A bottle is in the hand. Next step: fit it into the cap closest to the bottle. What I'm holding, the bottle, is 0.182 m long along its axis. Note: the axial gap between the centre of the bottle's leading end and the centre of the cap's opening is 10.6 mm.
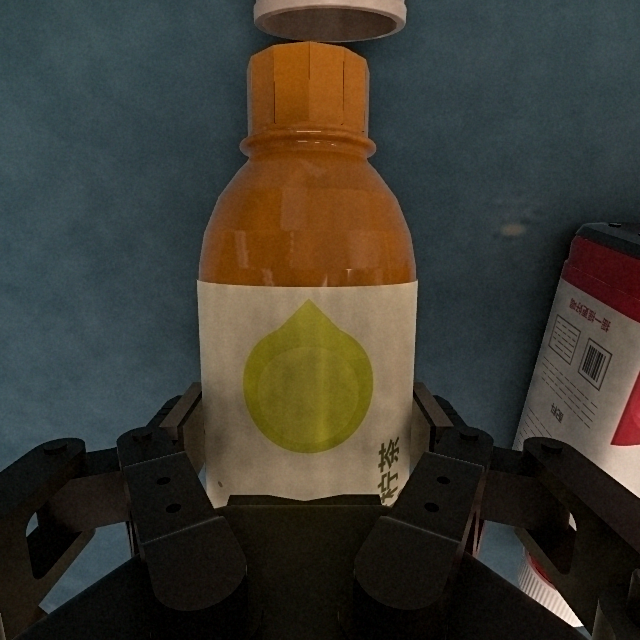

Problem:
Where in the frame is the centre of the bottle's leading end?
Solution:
(308, 71)
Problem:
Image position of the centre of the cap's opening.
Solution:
(329, 26)
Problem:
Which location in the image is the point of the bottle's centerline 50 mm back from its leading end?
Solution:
(308, 246)
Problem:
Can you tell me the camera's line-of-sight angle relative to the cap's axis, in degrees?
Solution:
79°
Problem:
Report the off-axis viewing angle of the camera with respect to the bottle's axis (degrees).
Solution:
69°
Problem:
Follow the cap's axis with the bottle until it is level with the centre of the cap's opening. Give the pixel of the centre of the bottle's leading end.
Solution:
(308, 27)
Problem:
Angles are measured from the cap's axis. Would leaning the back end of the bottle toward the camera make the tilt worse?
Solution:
Yes
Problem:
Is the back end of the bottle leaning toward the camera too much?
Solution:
Yes
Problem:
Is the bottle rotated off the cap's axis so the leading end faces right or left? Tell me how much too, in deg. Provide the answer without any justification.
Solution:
0°
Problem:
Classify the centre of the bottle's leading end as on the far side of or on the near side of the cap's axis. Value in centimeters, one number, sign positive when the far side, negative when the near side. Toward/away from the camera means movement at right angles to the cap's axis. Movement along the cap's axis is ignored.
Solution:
0.14
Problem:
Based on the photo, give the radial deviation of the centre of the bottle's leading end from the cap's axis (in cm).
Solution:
0.60 cm
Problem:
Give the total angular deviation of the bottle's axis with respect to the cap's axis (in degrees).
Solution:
14°
